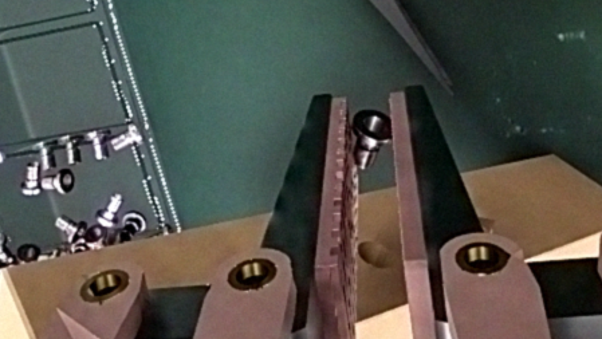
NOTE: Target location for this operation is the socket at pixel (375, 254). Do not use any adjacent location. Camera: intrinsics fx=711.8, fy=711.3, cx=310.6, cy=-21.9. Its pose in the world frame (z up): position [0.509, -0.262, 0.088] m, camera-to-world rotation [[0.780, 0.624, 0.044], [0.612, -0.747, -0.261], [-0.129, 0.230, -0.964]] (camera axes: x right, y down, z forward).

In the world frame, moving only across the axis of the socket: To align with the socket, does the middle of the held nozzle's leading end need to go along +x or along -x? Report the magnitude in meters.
+x, 0.0111 m
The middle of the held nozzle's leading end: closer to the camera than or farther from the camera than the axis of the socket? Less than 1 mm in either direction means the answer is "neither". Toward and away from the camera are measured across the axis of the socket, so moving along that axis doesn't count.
closer
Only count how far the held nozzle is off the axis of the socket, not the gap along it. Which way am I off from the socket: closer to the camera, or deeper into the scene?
Closer to the camera.
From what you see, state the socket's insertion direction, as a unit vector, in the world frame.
[0.36, -0.93, 0.00]
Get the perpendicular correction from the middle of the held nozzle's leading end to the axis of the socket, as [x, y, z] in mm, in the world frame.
[11.1, 4.3, -12.6]
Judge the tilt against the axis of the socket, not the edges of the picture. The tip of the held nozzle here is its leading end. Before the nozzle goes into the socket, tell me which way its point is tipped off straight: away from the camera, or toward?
Away
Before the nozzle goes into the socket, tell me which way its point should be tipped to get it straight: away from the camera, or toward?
Toward
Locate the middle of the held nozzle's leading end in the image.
(362, 160)
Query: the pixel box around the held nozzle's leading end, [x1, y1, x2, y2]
[350, 151, 373, 169]
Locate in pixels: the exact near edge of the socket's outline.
(372, 266)
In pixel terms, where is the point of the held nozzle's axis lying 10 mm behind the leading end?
(374, 125)
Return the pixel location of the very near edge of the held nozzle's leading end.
(358, 168)
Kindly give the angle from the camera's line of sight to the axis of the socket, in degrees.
57 degrees
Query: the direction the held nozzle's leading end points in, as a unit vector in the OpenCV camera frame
[-0.22, 0.84, 0.50]
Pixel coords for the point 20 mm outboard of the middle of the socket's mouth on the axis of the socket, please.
(402, 183)
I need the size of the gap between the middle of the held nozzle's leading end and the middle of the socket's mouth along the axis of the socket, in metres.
0.0288 m
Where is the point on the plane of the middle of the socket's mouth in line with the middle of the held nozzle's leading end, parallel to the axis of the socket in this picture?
(322, 271)
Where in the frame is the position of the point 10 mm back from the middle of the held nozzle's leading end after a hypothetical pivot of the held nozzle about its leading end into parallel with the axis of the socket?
(376, 118)
